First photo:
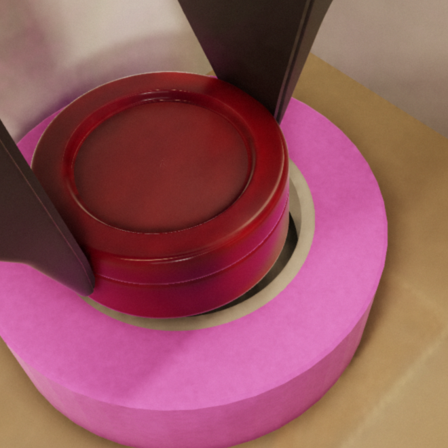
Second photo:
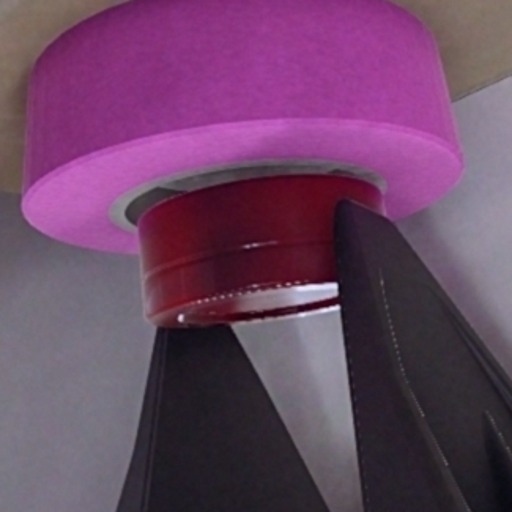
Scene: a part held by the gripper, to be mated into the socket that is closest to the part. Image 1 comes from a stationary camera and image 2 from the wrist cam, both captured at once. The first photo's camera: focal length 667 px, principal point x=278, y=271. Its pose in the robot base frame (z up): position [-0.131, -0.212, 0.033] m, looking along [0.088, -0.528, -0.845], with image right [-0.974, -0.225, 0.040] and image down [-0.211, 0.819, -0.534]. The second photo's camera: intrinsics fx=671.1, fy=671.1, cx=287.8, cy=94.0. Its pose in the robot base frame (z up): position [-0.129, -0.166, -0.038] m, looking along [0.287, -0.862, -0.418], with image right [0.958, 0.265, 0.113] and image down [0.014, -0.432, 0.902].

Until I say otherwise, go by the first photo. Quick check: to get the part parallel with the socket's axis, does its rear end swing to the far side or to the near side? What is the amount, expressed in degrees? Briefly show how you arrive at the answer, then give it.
Leading end at x=171, y=216
10 mm back along its center line: x=165, y=182
If it were straight, that would be at x=166, y=182
The difference has a component of 0.6 px to the far side
At about 4.33 px/mm, that's 0.6 / 4.33 = 0.1 mm
Its rear end leans asin(0.1 / 10) = 1° that way, so its leading end points to the near side
=> 1 deg to the near side
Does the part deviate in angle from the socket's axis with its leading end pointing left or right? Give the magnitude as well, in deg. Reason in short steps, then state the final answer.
Leading end at x=171, y=216
10 mm back along its center line: x=165, y=182
If it were straight, that would be at x=166, y=182
The difference has a component of 1.0 px left
At about 5.68 px/mm, that's 1.0 / 5.68 = 0.2 mm
Its rear end leans asin(0.2 / 10) = 1° that way, so its leading end points right
=> 1 deg right
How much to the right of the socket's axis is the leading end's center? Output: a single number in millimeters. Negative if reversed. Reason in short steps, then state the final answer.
Leading end at x=171, y=216, socket at x=183, y=213
Gap along the axis ≈ 2.0 mm
Pushed straight in, it lands at x=172, y=222
Its miss has a component of 12.1 px left
Scale that way ≈ 5.2 px/mm
Offset = 12.1 / 5.2 = 2.3 mm
=> -2.3
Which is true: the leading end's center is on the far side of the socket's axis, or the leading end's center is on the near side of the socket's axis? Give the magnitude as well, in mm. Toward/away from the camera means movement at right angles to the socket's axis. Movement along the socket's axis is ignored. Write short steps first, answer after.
The first photo: leading end at x=171, y=216, socket at x=183, y=213
The second photo: leading end at x=261, y=212, socket at x=250, y=206
Let g be the gap along the axis, d the offset away from the first photo's camera, and s the offset to the right in the first photo
s ≈ -2.3 mm
In the first photo it looks -0.4 mm out along the axis: 0.61 g + 0.79 d + 0.01 s = -0.4
In the second photo it looks 1.3 mm out along the axis: 0.96 g + 0.26 d + 0.05 s = 1.3
Solving: g = 2.0 mm, d = -2.0 mm
=> 2.0 mm to the near side
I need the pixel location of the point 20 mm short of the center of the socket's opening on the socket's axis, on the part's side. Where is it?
x=174, y=141
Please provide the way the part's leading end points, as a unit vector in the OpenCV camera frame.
[-0.02, 0.54, 0.84]
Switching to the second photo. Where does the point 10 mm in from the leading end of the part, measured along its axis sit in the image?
x=268, y=267
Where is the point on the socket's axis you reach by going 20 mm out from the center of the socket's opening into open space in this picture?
x=260, y=317
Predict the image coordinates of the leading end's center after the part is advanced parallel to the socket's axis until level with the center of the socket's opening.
x=260, y=202
